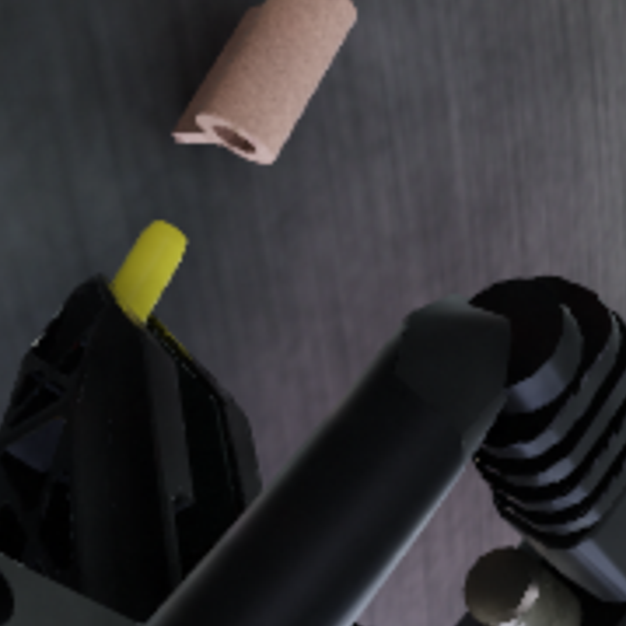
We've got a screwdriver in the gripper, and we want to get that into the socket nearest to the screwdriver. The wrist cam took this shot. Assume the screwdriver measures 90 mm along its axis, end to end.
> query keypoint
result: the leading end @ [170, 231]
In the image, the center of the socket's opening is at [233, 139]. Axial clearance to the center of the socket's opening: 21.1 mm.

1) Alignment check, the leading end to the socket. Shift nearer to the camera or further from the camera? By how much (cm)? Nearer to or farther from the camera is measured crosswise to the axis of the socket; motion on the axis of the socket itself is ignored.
Hard to tell from this view: probably between 0.60 cm nearer and 0.50 cm further. I'd look again from closer, or from another side.
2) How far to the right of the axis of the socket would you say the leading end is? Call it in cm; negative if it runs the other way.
-0.14
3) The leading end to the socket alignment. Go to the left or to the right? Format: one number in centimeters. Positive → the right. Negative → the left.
+0.14
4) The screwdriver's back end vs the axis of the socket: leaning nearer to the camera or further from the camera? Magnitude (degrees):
10° nearer
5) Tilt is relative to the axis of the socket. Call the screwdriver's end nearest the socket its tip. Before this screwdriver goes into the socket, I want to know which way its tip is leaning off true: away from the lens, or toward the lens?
Away from the lens
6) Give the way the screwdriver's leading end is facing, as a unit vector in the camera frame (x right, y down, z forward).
[0.47, -0.80, 0.38]
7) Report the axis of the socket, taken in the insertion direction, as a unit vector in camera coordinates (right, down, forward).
[0.50, -0.84, 0.22]
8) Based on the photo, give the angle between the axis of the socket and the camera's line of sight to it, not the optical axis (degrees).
75
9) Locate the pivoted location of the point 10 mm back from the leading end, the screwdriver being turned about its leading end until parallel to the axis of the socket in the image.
[141, 280]
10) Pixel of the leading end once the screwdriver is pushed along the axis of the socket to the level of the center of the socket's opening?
[229, 132]
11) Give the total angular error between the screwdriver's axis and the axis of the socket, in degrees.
10
